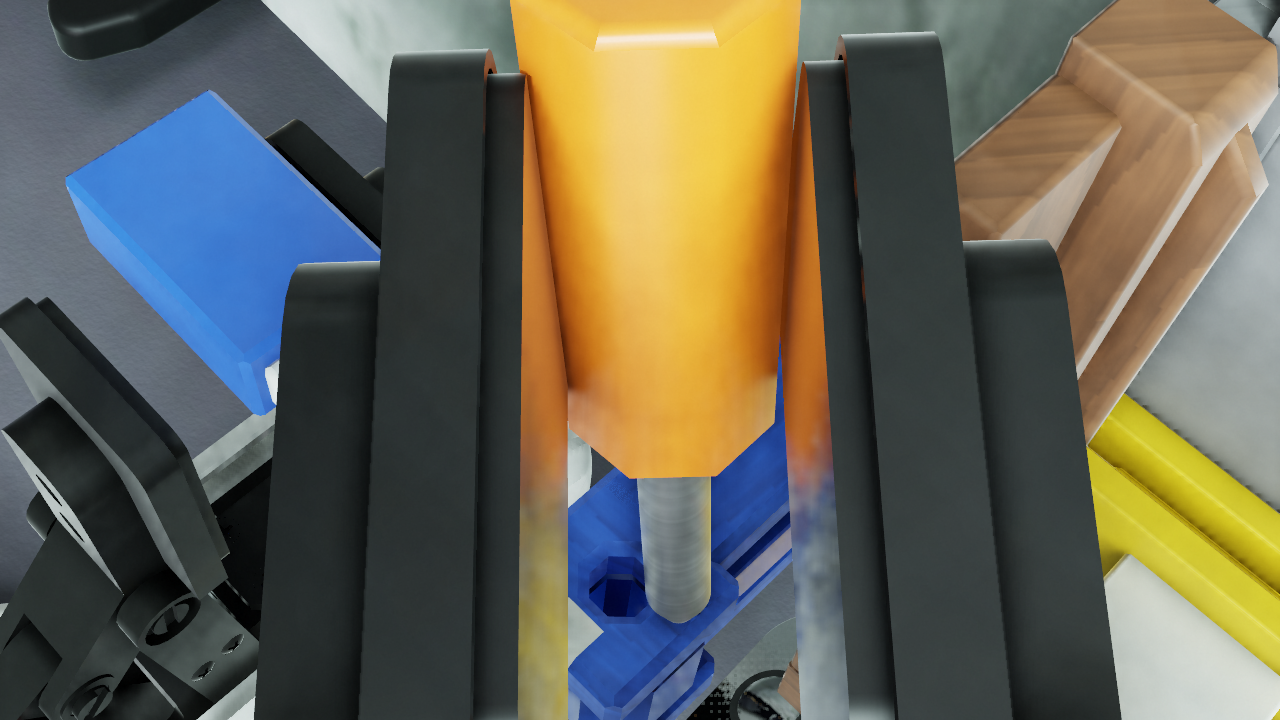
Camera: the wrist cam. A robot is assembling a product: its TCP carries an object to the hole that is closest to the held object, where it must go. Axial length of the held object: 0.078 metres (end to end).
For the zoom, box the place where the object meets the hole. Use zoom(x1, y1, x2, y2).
zoom(500, 370, 850, 720)
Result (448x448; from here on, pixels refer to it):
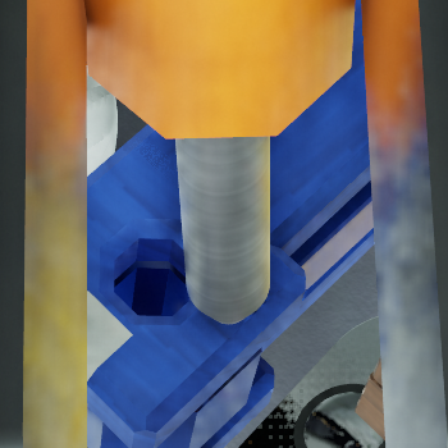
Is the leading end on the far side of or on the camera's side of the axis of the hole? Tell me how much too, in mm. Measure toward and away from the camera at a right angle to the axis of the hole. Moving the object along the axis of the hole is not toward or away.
camera's side, 5.0 mm
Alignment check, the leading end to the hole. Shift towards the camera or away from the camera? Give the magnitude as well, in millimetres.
away, 5.0 mm
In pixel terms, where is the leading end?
(229, 307)
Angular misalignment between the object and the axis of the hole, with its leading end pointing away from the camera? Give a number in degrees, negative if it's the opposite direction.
-4
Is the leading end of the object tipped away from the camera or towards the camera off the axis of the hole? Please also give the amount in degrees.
towards, 4 degrees
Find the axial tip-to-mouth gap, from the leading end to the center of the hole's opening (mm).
8.2 mm
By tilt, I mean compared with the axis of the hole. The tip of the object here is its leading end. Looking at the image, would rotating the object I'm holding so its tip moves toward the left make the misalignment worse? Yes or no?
No
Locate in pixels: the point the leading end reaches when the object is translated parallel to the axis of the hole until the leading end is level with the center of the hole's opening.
(219, 346)
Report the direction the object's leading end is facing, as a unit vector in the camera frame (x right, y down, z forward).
[0.04, 0.58, 0.81]
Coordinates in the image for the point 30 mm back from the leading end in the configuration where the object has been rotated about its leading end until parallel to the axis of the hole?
(275, 123)
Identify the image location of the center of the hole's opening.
(155, 271)
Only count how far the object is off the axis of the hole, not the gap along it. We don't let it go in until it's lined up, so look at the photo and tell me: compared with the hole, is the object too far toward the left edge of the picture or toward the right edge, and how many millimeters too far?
Toward the right edge, 6.0 mm
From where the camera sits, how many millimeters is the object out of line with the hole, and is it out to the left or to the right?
6.0 mm, to the right
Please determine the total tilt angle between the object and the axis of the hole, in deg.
8 degrees
